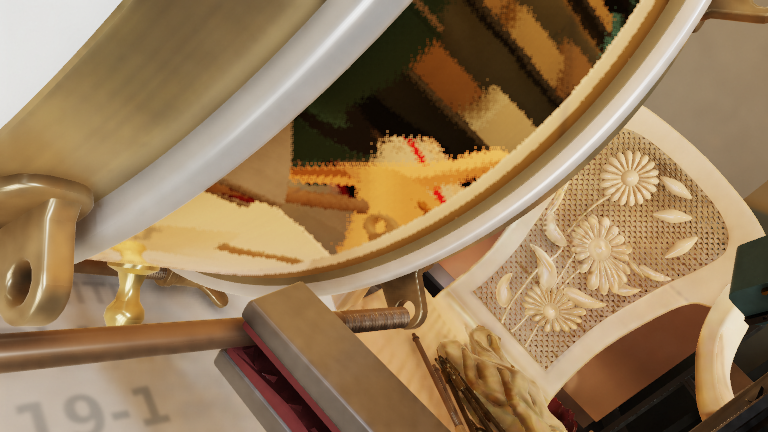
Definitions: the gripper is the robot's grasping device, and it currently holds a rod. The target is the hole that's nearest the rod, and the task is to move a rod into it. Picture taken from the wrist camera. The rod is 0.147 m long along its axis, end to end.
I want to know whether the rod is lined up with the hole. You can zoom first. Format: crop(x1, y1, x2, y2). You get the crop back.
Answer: crop(340, 250, 500, 410)
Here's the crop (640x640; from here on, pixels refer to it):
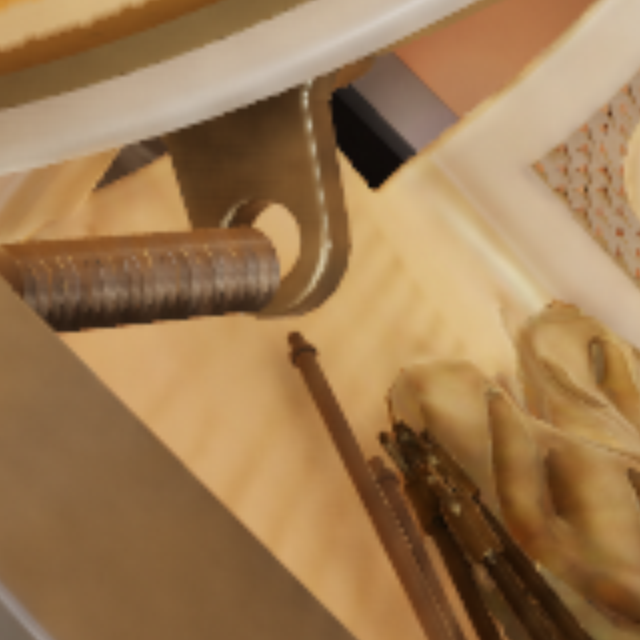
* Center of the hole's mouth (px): (261, 241)
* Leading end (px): (255, 268)
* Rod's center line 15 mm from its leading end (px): (110, 281)
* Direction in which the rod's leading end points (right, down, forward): [0.70, 0.08, 0.71]
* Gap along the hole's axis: 12 mm
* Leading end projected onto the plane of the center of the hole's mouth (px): (327, 272)
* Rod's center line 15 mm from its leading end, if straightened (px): (150, 262)
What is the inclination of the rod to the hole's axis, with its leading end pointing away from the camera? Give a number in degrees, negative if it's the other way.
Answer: -13
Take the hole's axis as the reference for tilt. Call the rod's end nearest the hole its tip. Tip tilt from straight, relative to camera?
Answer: 13° toward the camera.
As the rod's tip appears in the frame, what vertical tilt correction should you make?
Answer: Tip tilted down
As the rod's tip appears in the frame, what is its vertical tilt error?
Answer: Tip tilted up
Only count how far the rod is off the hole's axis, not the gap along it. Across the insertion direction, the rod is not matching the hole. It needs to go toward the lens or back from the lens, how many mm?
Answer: Back from the lens, 6 mm.
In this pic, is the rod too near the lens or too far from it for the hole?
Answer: Too near
